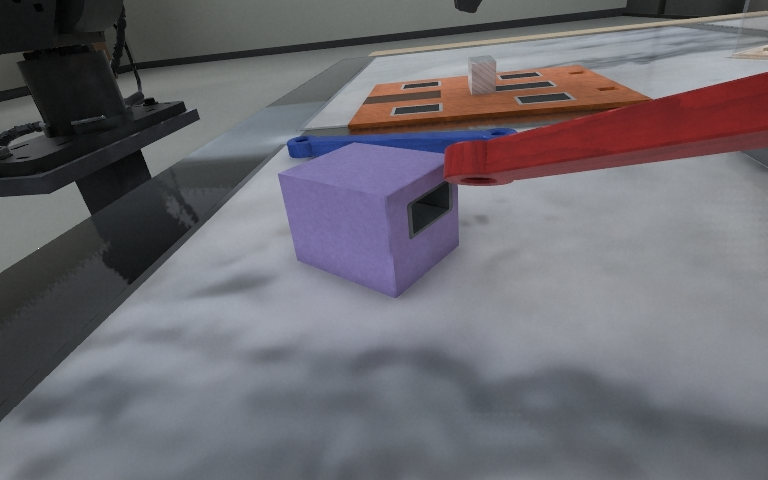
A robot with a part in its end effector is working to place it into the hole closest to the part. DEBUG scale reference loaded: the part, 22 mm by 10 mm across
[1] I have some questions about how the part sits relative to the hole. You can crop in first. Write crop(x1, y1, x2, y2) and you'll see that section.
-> crop(380, 0, 730, 350)
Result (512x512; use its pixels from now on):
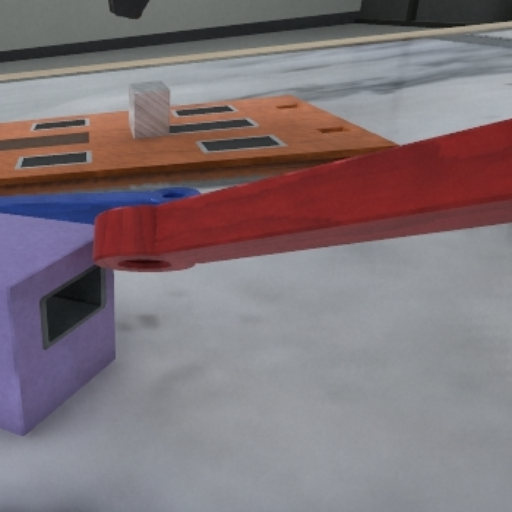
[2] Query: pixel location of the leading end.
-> [109, 247]
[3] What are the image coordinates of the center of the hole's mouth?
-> [75, 302]
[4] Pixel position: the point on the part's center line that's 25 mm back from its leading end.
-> [198, 231]
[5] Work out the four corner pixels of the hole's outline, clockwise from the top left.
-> [45, 299], [100, 265], [101, 305], [48, 343]
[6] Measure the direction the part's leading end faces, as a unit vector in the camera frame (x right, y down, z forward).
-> [-0.56, -0.01, 0.83]
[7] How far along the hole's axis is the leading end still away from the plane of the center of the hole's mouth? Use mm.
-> 4 mm
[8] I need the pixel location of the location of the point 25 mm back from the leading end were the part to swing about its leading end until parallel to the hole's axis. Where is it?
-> [215, 263]
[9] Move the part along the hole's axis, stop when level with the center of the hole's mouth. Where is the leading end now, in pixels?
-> [94, 245]
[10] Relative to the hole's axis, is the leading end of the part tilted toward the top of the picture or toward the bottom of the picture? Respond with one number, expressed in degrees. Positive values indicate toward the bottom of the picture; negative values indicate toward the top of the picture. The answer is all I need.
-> +12
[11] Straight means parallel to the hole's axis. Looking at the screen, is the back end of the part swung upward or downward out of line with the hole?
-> upward
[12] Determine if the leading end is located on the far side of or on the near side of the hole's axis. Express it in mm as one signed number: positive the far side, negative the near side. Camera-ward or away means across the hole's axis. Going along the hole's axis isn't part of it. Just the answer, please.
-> +3
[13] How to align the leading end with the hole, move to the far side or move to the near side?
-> Near side
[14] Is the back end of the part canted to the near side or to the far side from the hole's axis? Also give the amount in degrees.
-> 19° to the near side
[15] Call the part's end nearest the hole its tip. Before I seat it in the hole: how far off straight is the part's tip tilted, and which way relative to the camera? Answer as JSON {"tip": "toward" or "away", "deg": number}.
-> {"tip": "away", "deg": 19}
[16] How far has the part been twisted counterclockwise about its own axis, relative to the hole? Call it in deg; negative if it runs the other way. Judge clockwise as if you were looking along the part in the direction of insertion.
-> -27
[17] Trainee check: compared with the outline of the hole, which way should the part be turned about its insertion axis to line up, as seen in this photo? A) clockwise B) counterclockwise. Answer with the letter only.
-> B
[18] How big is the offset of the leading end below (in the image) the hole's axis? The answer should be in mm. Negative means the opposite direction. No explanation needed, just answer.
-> -14
